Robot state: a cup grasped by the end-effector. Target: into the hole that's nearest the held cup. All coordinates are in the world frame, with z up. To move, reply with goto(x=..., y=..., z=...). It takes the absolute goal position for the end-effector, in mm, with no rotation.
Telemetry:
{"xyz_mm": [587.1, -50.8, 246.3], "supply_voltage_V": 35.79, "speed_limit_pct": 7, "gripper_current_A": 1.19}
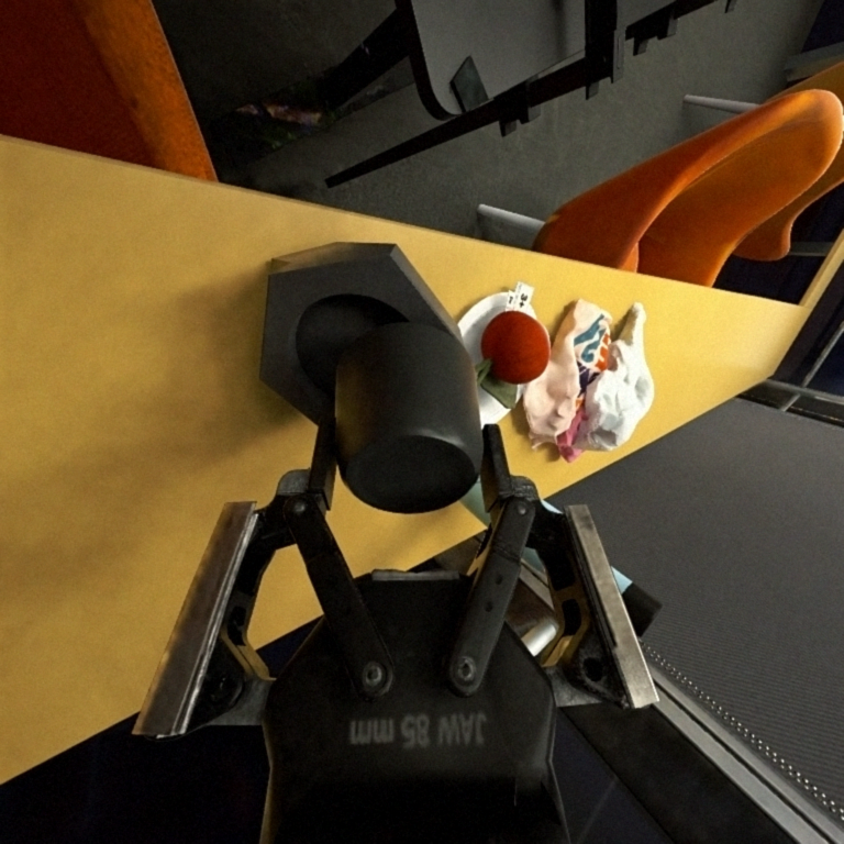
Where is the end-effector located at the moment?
[587.1, -50.8, 246.3]
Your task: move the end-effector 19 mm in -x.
goto(x=568.1, y=-50.8, z=246.3)
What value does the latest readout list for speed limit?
7%
